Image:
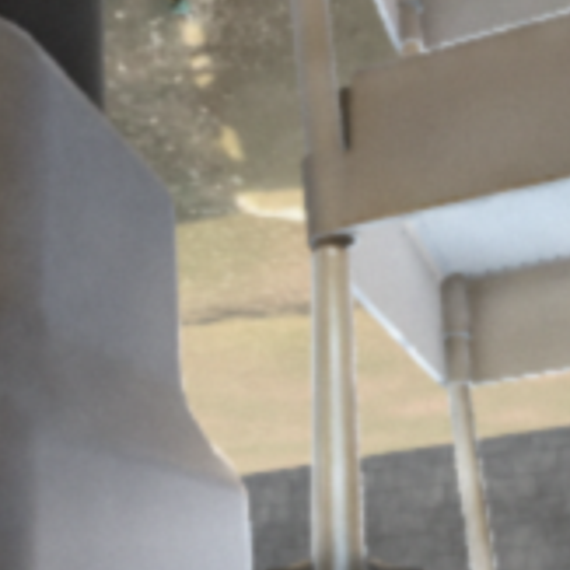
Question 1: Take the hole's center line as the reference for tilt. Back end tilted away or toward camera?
toward
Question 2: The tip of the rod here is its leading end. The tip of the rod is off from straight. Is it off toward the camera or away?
away
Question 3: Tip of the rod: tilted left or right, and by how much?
Right by 3°
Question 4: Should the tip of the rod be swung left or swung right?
It should be swung left.
